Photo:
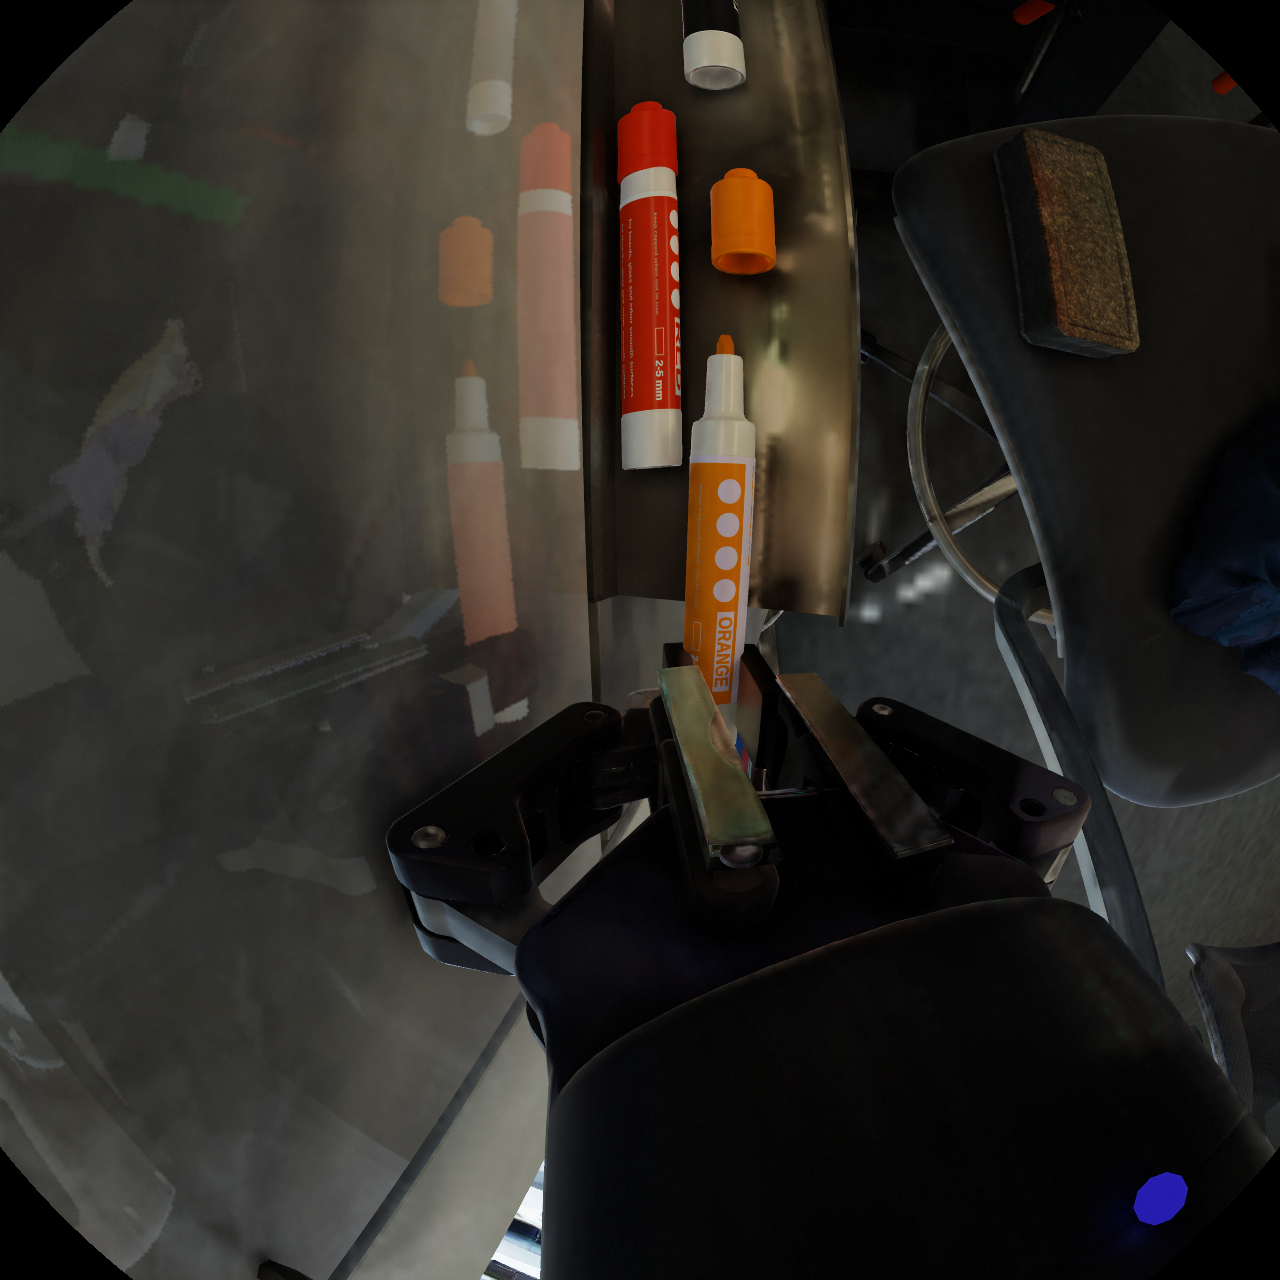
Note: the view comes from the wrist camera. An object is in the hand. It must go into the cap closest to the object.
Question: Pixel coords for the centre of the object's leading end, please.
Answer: (725, 335)

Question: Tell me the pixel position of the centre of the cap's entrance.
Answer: (744, 263)

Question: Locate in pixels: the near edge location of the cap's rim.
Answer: (744, 253)

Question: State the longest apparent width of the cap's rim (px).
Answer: 50 px

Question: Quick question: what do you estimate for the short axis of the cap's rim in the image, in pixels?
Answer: 19 px

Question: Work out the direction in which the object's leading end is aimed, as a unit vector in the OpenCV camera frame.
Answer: [0.01, -0.97, -0.26]

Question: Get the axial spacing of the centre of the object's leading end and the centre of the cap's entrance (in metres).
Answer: 0.023 m

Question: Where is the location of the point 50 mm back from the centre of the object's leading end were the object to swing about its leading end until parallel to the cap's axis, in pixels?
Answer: (726, 518)

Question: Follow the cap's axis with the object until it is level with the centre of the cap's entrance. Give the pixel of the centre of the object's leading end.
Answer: (723, 259)

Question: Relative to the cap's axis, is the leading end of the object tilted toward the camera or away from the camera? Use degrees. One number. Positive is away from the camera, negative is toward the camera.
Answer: 0

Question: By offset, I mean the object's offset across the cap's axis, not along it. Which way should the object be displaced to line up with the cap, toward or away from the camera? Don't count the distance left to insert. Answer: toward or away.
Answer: away

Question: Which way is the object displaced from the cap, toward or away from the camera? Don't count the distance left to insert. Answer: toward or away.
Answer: toward

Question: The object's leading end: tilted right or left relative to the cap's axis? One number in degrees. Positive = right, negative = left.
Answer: 1

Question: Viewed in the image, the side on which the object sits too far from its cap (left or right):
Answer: Left

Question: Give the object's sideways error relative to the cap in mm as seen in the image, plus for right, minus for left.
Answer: -6 mm

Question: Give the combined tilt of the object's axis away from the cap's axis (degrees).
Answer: 1°
